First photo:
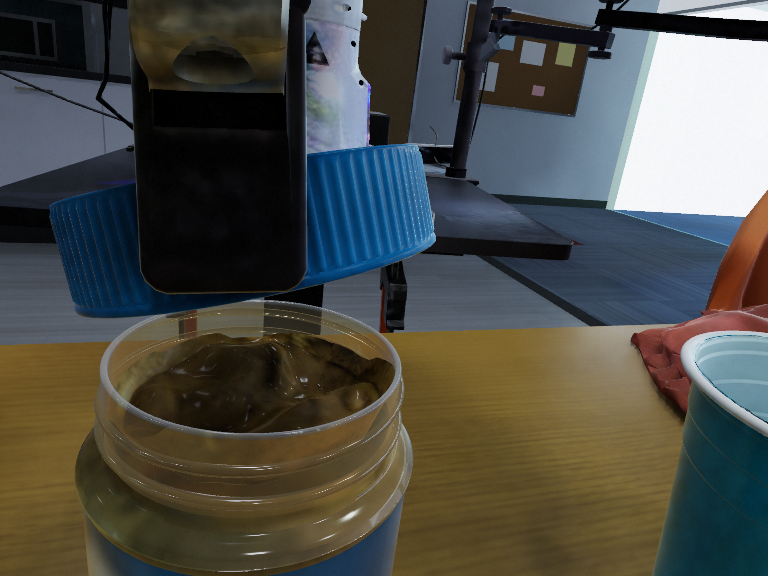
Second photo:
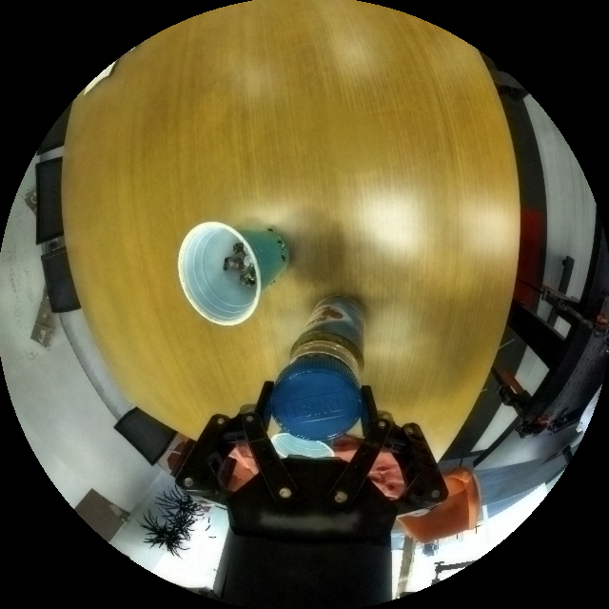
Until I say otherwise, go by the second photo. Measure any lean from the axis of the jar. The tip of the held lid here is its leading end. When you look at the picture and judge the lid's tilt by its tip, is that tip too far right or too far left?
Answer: The tip is too far left.

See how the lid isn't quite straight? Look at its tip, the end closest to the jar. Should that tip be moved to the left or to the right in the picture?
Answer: Right

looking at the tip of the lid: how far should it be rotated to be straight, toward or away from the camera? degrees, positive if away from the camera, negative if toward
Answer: -16°

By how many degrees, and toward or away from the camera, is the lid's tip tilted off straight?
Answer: 16 degrees, away from the camera.
